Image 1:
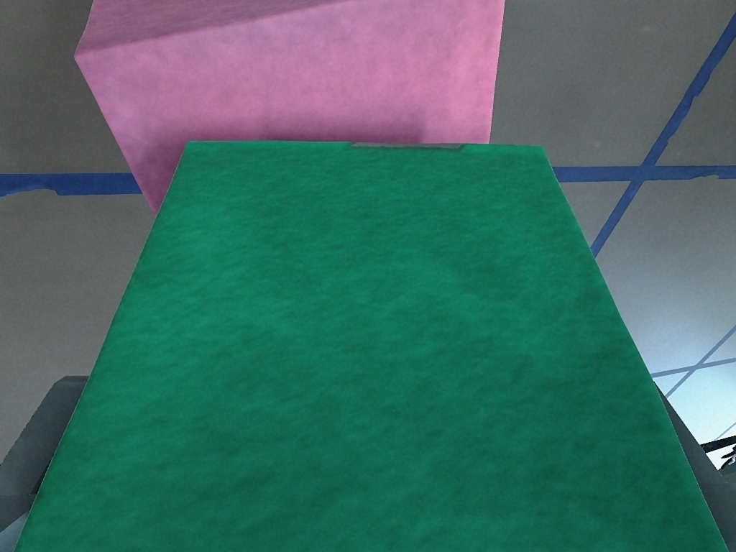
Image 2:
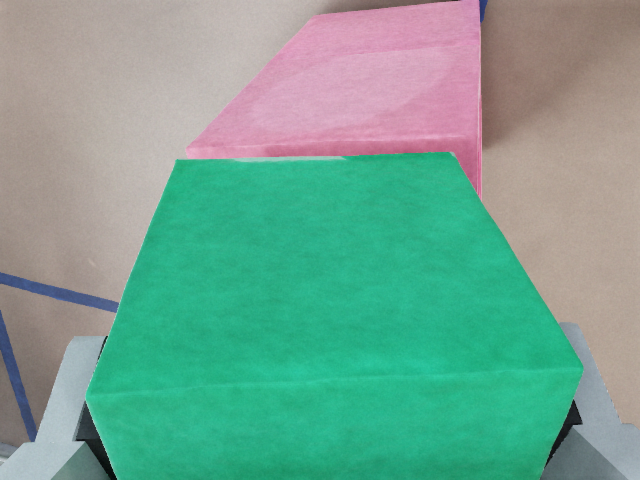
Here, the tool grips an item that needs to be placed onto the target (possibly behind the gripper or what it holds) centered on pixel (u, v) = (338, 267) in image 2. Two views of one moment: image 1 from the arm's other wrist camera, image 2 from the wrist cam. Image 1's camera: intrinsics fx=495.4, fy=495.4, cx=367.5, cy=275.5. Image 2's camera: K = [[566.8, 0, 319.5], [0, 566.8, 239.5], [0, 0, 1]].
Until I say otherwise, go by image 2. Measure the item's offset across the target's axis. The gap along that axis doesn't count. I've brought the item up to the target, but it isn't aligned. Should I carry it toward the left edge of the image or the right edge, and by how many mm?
The right edge, 3.4 mm

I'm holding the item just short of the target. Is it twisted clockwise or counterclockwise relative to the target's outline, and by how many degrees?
Clockwise, 7.3 degrees.

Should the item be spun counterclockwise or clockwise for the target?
Counterclockwise

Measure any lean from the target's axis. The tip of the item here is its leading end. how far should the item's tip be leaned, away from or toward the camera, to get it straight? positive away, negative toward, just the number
-5.0°

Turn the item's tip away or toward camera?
toward

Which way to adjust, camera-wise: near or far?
Far.

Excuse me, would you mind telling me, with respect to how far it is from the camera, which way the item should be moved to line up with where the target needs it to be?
Farther from the camera

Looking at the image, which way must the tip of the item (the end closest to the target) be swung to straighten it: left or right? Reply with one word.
right
